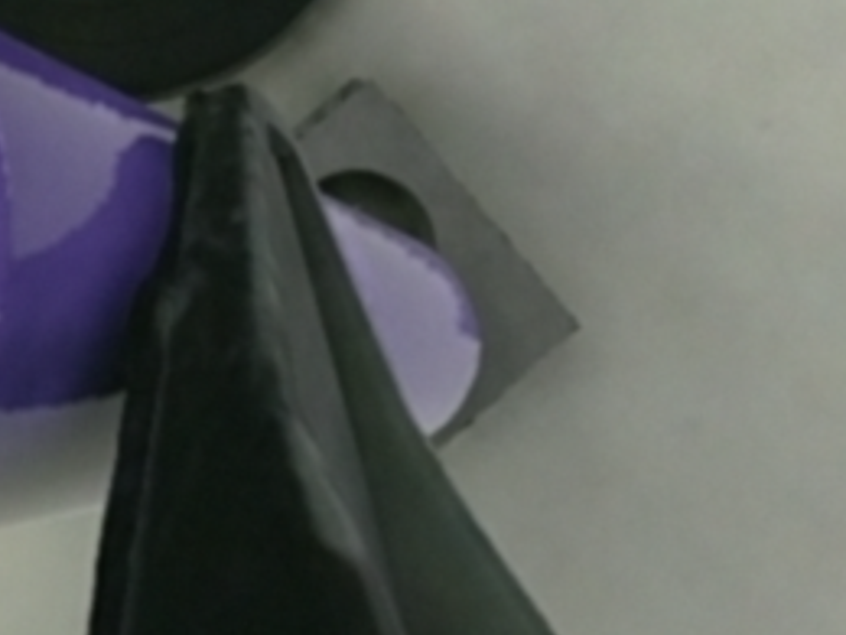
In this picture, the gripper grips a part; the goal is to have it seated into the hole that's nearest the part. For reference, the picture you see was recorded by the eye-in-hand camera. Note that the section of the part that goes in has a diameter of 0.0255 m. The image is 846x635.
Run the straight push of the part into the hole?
Not yet. Tilt the part's tail end 21 deg right and 9 deg down in the image, pivoting on its leading end. Shift the part 4.9 mm left and 13.6 mm up in the image. Then push it straight in.
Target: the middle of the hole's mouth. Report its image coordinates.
(360, 247)
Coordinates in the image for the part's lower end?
(403, 339)
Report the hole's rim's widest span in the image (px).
160 px
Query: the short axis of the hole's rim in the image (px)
151 px
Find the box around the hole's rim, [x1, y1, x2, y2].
[284, 169, 437, 327]
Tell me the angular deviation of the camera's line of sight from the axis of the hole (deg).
9 deg
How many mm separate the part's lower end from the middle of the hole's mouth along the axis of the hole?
Hard to tell when looking along the axis: probably 0 to 18 mm. A look from the side would settle it.
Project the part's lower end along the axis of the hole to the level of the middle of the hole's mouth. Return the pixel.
(392, 329)
